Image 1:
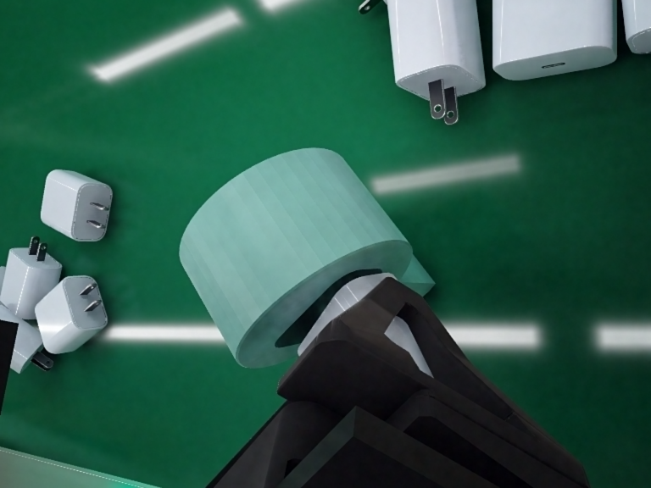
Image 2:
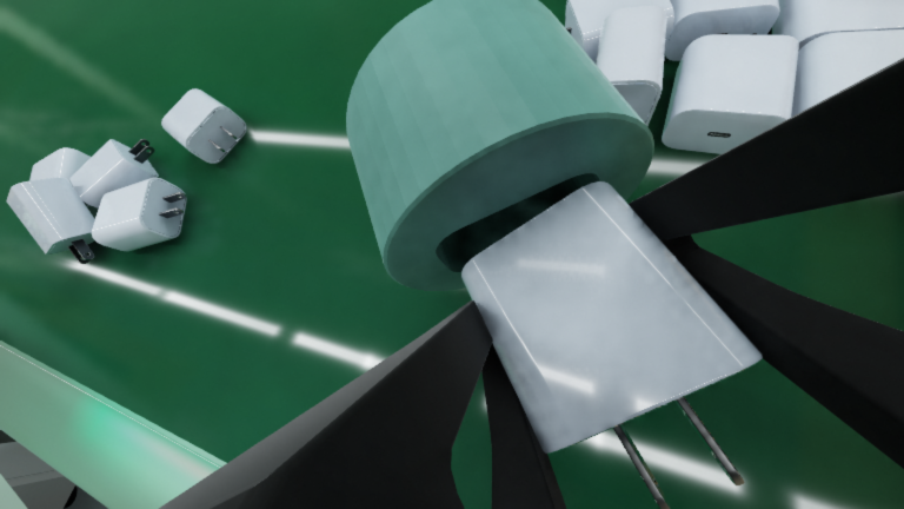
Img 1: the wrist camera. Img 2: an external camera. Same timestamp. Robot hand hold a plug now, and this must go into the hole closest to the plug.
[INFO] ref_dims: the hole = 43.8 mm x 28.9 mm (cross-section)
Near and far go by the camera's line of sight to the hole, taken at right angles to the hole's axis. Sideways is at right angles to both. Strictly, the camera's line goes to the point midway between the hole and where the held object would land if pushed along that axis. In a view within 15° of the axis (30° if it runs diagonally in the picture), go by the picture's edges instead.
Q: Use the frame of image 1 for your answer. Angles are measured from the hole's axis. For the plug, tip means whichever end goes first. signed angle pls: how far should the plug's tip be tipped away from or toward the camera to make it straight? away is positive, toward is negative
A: -6°
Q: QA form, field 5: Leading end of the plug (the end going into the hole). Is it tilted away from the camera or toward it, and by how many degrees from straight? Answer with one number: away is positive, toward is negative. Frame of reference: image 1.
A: 6°
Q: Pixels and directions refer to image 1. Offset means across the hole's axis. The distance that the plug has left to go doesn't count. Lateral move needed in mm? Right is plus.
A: -3.4 mm
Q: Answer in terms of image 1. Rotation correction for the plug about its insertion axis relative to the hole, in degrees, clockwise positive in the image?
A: +11
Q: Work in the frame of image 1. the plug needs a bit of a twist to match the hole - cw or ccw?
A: cw
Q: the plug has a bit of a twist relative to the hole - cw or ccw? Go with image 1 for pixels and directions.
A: ccw
